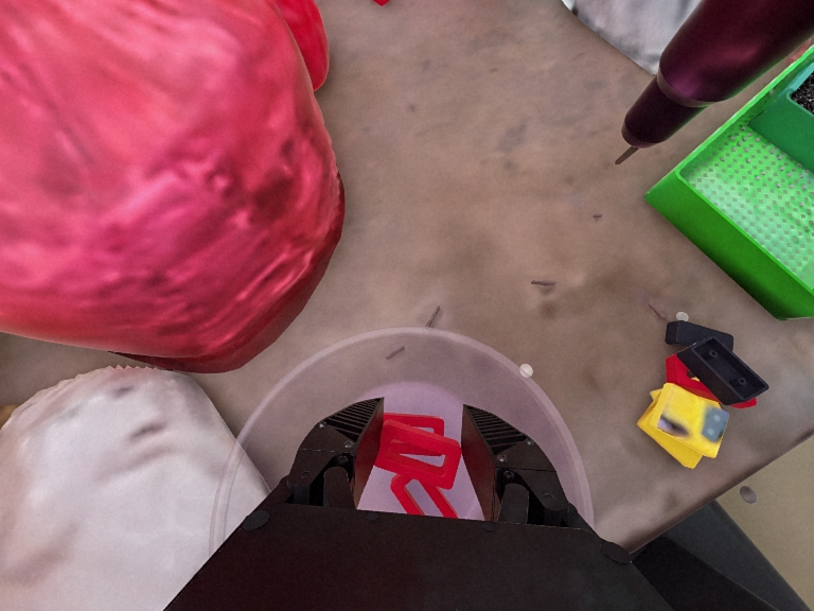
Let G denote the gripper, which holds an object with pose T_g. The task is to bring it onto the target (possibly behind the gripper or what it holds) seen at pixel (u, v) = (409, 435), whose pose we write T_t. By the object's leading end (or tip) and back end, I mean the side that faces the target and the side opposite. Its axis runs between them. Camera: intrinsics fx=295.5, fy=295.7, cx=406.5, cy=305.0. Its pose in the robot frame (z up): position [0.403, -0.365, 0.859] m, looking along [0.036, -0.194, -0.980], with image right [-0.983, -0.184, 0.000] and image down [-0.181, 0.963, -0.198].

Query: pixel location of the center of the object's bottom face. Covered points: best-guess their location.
x=417, y=449
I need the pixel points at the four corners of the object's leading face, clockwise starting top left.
x=386, y=417, x=460, y=441, x=449, y=481, x=374, y=457
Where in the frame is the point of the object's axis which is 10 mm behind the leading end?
x=417, y=456
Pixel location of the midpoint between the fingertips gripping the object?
x=422, y=421
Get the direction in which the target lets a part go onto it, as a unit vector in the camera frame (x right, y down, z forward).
[0.00, 0.20, 0.98]
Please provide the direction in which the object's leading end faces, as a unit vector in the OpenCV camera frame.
[0.04, 0.07, 1.00]
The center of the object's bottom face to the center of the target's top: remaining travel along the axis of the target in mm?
Unclear when looking along the axis: probably 12 to 34 mm. A look from the side would settle it.
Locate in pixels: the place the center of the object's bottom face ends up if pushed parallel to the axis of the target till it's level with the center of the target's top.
x=416, y=439
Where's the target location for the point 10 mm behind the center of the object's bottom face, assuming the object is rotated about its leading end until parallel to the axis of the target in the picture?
x=418, y=454
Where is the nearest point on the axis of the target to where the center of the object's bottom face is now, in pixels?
x=409, y=444
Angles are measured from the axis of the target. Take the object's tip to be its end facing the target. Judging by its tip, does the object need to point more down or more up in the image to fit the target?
down
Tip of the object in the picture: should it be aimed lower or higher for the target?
lower
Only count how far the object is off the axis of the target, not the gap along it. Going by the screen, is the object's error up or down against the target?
The error is down on the screen.
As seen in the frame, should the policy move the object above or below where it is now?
Above
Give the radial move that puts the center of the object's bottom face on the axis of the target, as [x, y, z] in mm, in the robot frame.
[4.8, -1.8, 0.0]
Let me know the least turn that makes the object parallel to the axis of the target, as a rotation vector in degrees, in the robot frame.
[7, -1, 0]
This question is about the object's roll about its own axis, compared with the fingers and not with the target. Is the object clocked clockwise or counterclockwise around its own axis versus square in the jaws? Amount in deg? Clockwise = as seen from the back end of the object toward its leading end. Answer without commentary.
clockwise, 12 deg
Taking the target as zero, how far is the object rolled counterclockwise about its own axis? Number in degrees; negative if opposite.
-13
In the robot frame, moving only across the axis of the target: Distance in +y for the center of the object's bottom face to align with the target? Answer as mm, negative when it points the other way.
-1.8
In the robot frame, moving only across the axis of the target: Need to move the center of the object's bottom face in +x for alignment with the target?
yes
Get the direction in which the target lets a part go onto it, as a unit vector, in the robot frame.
[0.00, 0.00, -1.00]
